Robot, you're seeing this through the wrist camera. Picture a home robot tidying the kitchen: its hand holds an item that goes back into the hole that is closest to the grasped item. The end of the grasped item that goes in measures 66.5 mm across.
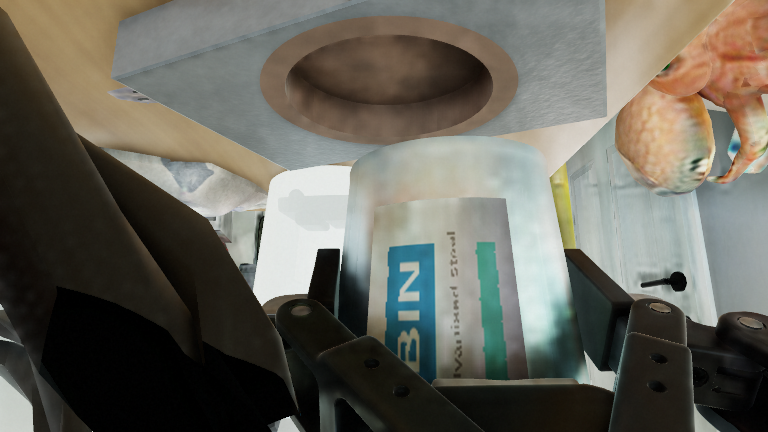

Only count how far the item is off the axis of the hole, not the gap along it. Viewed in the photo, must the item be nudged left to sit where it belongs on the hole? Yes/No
Yes
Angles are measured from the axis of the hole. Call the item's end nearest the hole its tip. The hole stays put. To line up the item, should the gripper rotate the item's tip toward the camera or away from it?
Rotate the tip 1.8° away from the camera.
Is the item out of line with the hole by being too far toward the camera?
No
